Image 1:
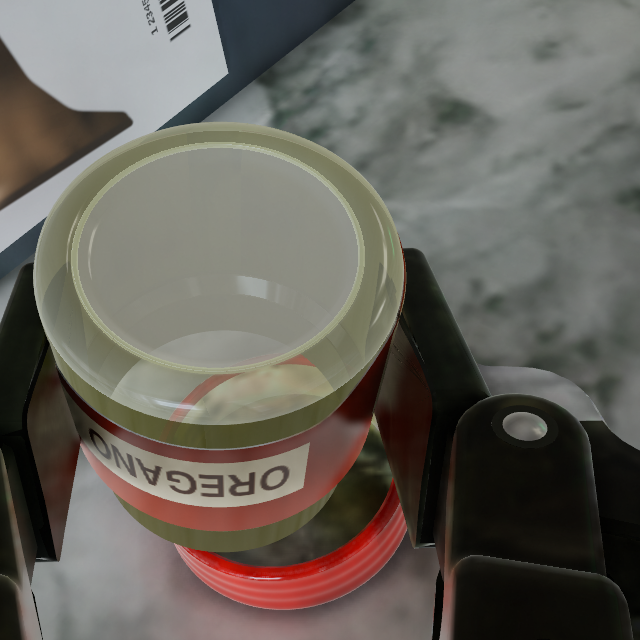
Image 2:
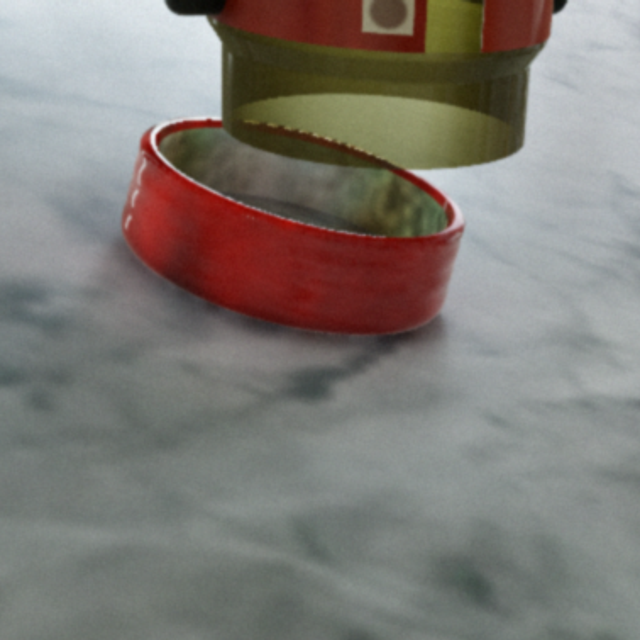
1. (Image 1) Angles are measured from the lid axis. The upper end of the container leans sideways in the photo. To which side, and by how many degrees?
Right, 9.1°

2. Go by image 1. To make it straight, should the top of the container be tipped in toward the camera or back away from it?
It should be tipped 8.5 degrees back away from the camera.

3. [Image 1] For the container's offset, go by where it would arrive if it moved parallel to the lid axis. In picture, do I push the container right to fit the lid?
Yes

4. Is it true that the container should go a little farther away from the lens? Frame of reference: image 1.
No

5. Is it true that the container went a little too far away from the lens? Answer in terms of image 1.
Yes

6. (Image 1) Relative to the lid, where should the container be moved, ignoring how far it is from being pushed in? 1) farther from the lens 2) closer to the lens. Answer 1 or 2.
2
